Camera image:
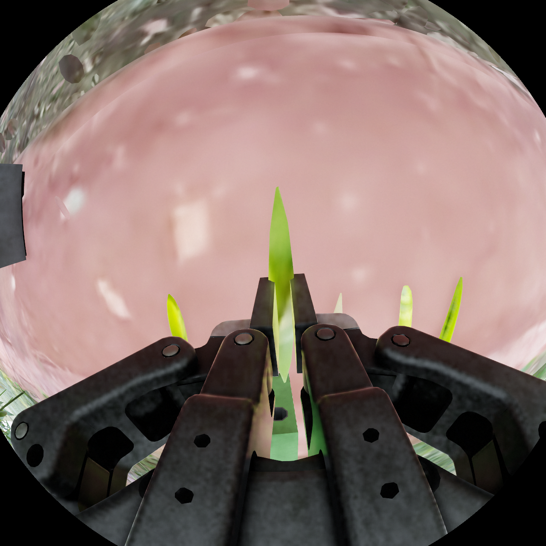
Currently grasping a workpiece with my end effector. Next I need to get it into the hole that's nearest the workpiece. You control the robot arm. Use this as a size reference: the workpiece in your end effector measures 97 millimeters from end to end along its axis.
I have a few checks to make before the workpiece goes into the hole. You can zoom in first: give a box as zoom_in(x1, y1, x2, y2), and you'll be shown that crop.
zoom_in(220, 300, 370, 450)
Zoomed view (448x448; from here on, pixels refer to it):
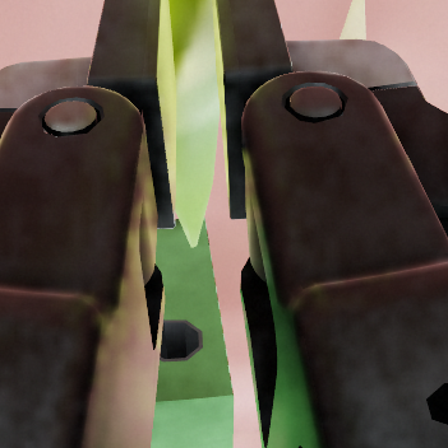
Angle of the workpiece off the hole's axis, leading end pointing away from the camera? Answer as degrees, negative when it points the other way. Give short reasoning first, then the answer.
If it were straight, the workpiece would be seen about 46° from end-on
It's seen about 45° from end-on
Its back end leans 46 - 45 = 1° nearer to the camera, so its leading end points further from the camera
Final answer: +1
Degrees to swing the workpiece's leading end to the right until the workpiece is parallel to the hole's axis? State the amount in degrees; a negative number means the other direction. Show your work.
Leading end at x=193, y=246
30 mm back along its center line: x=188, y=114
If it were straight, that would be at x=185, y=110
The difference has a component of 2.6 px to the right
At about 6.35 px/mm, that's 2.6 / 6.35 = 0.4 mm
Its back end leans asin(0.4 / 30) = 1° that way, so its leading end points to the left
Final answer: +1
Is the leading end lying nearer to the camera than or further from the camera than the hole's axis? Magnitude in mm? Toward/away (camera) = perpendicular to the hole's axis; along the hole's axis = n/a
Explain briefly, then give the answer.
Leading end at x=193, y=246, hole at x=173, y=340
Gap along the axis ≈ 35.5 mm
Pushed straight in, it lands at x=199, y=358
Its miss has a component of 20.0 px nearer to the camera
Scale that way ≈ 3.41 px/mm
Offset = 20.0 / 3.41 = 5.9 mm
Final answer: Nearer, 5.9 mm
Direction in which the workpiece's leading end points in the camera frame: [0.05, 0.96, 0.28]
